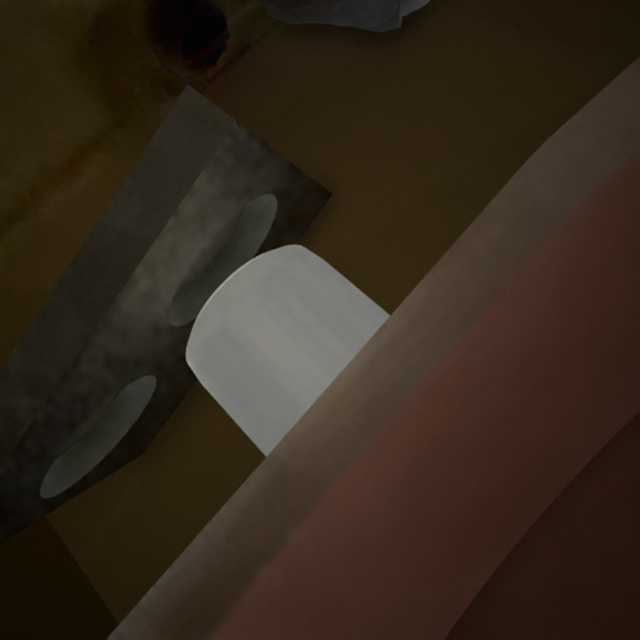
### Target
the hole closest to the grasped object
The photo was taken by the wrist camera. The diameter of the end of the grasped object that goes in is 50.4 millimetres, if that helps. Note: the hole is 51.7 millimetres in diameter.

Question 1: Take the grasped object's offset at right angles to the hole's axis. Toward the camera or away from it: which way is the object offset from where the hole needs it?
Toward
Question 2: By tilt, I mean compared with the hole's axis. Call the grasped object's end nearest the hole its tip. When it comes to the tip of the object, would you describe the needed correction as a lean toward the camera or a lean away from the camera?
Toward
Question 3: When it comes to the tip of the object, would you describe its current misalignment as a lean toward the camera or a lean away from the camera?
Away
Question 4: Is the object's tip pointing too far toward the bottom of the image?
No
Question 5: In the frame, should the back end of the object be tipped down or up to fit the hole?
up
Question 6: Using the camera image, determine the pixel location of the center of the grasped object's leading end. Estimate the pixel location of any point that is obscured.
(244, 303)
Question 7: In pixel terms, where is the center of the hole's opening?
(225, 261)
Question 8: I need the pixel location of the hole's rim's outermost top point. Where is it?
(276, 198)
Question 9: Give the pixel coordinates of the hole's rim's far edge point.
(240, 275)
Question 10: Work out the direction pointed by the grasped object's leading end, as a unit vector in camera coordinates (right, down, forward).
[-0.70, -0.65, 0.30]
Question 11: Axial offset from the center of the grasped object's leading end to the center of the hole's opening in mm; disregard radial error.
15.3 mm
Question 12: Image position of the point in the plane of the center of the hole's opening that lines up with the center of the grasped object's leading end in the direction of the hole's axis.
(205, 271)
